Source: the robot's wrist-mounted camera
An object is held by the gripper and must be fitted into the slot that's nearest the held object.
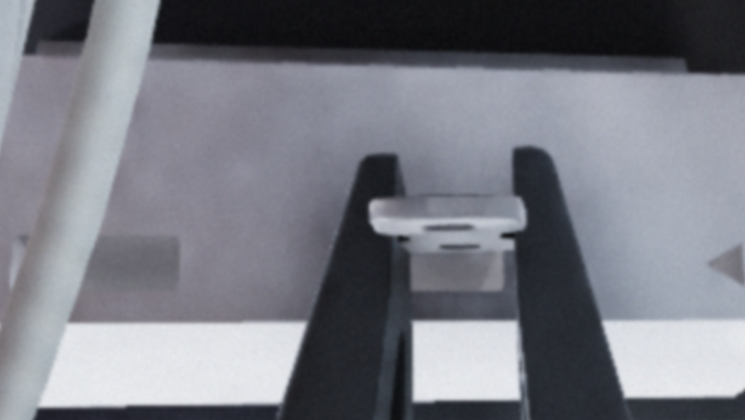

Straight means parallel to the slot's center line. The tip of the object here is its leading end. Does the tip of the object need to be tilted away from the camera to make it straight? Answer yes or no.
no

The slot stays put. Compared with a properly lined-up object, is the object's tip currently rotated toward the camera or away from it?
The tip is rotated 13.6° away from the camera.
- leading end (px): [462, 243]

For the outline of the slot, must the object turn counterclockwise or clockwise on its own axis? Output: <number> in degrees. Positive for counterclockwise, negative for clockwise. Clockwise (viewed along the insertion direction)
-0.5

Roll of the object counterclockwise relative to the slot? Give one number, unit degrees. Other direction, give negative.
0.5
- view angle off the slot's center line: 15.7°

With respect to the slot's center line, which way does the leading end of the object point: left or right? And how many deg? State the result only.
right, 3.5°

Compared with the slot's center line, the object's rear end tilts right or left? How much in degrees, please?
left, 3.5°
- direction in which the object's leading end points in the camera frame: [-0.06, 0.11, 0.99]
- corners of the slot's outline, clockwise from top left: [348, 236], [502, 237], [503, 290], [348, 290]
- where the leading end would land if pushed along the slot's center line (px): [458, 255]
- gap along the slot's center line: 4.7 mm

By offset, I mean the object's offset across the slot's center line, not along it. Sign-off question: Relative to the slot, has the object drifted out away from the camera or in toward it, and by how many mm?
Out away from the camera, 1.7 mm

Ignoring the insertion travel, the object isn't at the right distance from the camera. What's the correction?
Bring it closer to the camera.
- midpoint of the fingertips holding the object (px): [458, 173]
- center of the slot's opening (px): [426, 263]
